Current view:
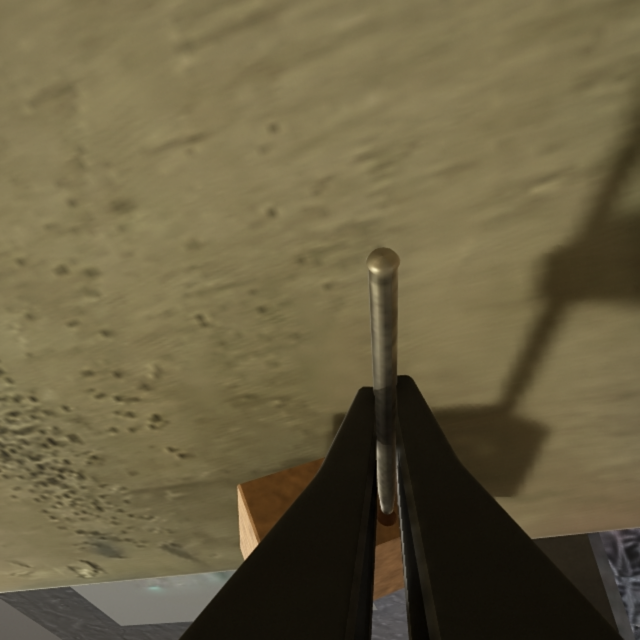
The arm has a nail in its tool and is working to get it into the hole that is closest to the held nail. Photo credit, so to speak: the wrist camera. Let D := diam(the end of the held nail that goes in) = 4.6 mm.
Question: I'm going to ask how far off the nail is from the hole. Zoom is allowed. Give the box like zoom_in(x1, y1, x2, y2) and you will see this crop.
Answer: zoom_in(330, 430, 450, 550)
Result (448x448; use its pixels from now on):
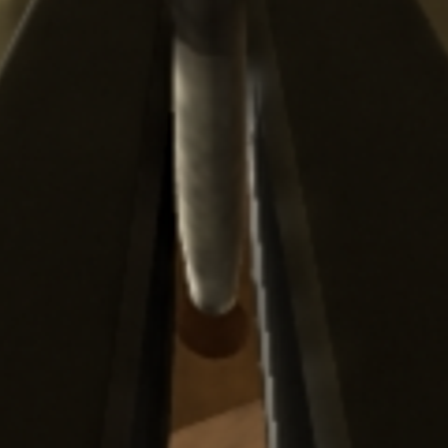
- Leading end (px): [213, 294]
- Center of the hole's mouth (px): [211, 324]
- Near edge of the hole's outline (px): [202, 357]
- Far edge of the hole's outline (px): [220, 291]
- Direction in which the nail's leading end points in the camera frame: [0.10, 0.65, 0.75]
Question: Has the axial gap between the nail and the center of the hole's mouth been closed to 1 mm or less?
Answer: No
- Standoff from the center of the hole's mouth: 4.0 mm
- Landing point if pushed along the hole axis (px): [206, 322]
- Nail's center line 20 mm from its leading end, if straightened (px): [256, 135]
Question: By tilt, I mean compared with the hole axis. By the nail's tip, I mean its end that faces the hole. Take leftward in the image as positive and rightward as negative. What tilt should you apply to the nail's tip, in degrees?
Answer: 6°
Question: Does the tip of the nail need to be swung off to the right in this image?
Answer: No.
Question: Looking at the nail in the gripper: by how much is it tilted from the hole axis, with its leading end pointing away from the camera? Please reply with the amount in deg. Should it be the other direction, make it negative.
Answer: 11
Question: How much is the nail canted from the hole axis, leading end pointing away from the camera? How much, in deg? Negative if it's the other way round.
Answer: 11
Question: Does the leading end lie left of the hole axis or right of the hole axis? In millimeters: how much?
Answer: 0.4 mm left
